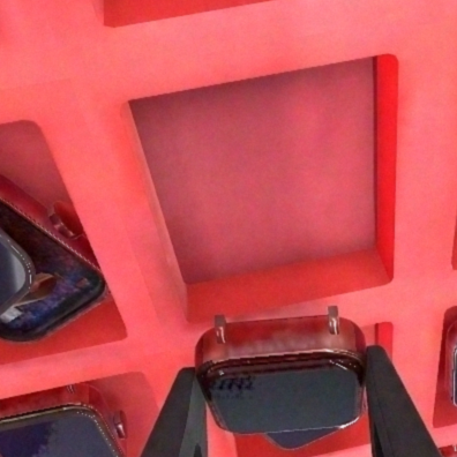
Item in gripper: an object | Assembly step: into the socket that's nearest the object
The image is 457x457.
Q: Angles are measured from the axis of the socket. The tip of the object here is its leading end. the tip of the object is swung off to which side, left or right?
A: right

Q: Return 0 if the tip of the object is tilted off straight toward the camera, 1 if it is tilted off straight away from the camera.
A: 0

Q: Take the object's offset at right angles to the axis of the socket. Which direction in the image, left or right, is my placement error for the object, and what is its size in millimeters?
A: Left, 7.1 mm

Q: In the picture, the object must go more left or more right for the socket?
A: More right

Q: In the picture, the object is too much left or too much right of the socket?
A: Too much left

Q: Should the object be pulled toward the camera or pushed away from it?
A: pulled

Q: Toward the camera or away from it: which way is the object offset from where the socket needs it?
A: Away

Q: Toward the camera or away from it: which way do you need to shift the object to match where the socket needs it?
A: Toward
